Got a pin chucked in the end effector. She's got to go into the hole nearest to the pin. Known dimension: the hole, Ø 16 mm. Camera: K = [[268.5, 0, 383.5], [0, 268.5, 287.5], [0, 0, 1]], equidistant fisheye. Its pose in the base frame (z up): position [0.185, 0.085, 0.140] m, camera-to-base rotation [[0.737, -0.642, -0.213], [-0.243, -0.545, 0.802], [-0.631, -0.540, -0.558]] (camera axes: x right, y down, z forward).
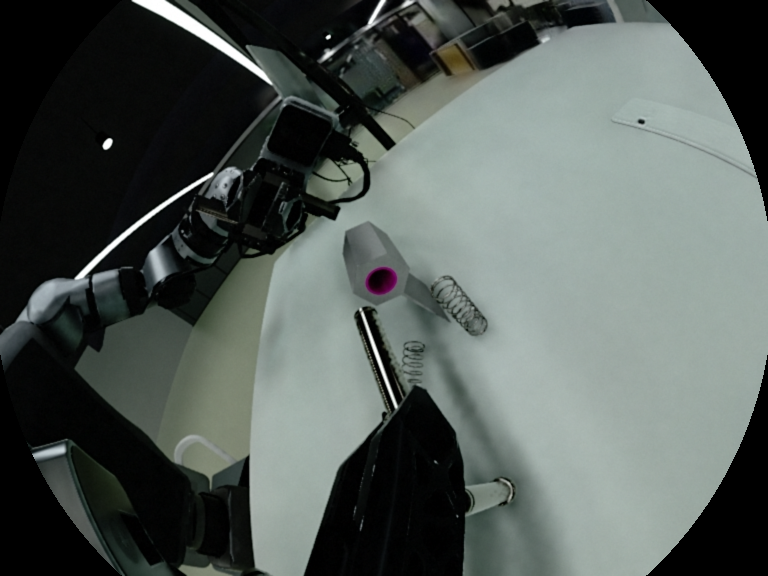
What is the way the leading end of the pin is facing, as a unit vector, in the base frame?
[0.03, 0.99, 0.14]

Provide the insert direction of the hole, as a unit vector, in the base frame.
[0.00, 1.00, 0.00]

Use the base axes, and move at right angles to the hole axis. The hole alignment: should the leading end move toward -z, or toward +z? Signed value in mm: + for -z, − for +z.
8.0

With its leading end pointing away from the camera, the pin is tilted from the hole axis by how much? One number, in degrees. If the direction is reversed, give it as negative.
-8

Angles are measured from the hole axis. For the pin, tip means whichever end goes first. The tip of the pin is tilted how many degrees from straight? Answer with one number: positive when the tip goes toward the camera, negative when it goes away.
+8°
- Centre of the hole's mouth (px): [381, 281]
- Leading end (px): [365, 314]
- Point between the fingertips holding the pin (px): [404, 403]
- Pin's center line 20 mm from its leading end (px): [376, 345]
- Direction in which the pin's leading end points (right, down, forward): [-0.31, -0.63, 0.71]
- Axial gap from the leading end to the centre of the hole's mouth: 24.7 mm
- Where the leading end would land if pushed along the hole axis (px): [357, 287]
